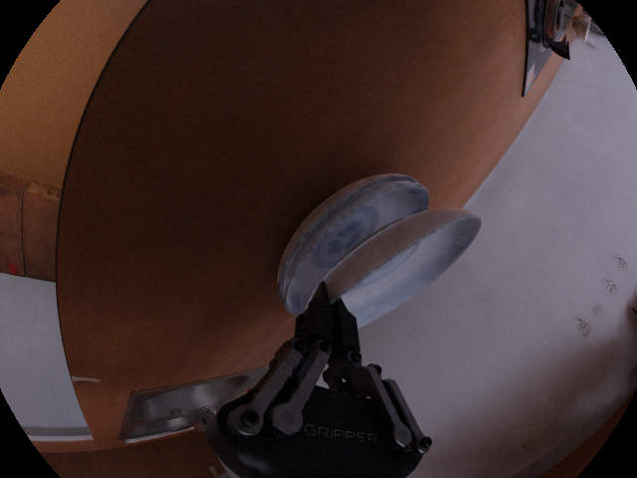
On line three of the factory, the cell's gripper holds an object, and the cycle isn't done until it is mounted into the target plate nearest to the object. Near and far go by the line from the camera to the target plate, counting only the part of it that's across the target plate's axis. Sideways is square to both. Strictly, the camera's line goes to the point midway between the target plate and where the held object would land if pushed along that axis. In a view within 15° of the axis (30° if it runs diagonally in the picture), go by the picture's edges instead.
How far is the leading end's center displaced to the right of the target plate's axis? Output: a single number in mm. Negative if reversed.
11.4
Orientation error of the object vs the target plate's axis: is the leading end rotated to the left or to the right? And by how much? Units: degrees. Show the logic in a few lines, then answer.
Leading end at (378,258)
30 mm back along its center line: (394,282)
If it were straight, that would be at (398,280)
The difference has a component of 4.2 px to the left
At about 1.03 px/mm, that's 4.2 / 1.03 = 4.1 mm
Its back end leans asin(4.1 / 30) = 8° that way, so its leading end points to the right
Final answer: 8° right
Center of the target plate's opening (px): (365,260)
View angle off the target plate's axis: 70°
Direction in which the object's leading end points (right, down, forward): [-0.43, -0.75, 0.51]
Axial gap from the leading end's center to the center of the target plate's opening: 14.7 mm
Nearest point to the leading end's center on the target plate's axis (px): (374,269)
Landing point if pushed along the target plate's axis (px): (369,248)
